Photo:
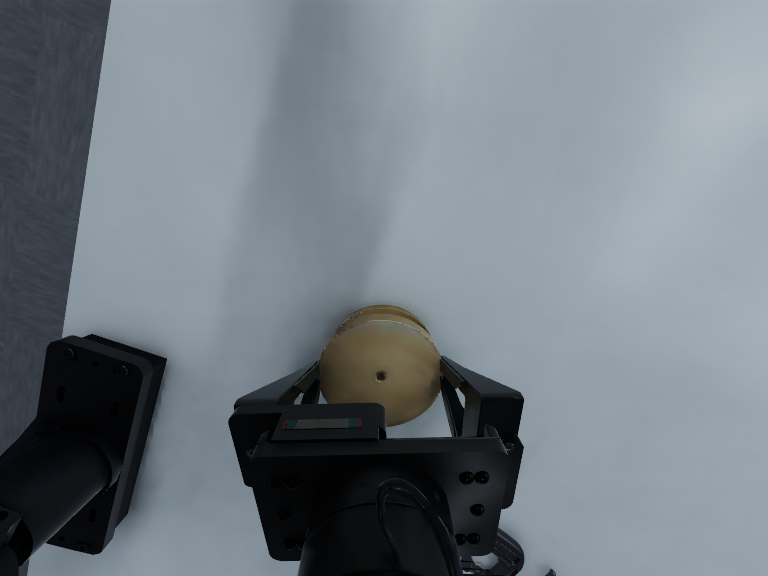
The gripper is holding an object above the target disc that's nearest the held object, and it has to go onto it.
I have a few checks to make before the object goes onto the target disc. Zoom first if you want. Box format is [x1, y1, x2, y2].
[260, 230, 500, 470]
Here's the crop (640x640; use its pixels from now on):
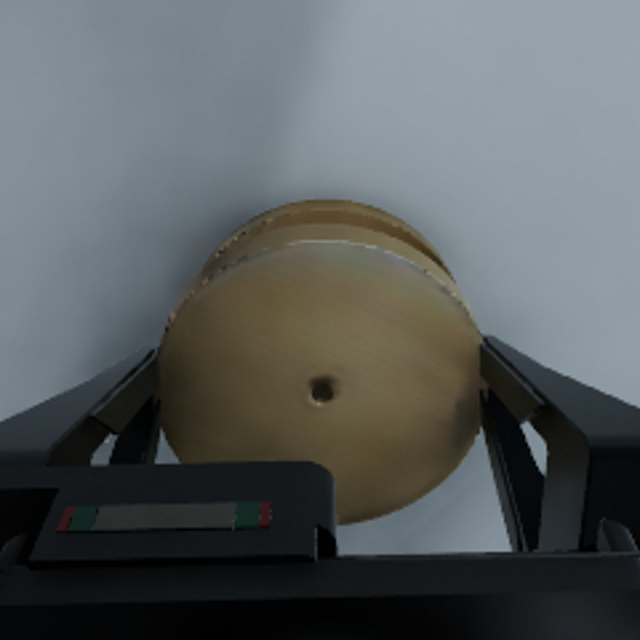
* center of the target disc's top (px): (325, 348)
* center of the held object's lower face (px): (322, 370)
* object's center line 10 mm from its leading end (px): (322, 391)
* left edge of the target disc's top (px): (179, 352)
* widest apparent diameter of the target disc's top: 291 px
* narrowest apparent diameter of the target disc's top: 266 px
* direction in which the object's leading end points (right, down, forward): [-0.02, -0.32, 0.95]
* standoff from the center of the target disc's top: 21.5 mm
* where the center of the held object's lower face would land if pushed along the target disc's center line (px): (321, 335)
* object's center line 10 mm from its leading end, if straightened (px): (322, 388)
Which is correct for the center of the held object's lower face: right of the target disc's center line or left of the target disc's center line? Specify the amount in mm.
left, 1.3 mm
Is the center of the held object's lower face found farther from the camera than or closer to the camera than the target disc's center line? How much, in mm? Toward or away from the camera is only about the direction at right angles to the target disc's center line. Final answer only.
closer, 4.6 mm
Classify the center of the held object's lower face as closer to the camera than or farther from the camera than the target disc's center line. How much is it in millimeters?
closer, 4.6 mm
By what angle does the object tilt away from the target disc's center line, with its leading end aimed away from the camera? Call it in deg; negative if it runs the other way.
-5.6
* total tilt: 5.6°
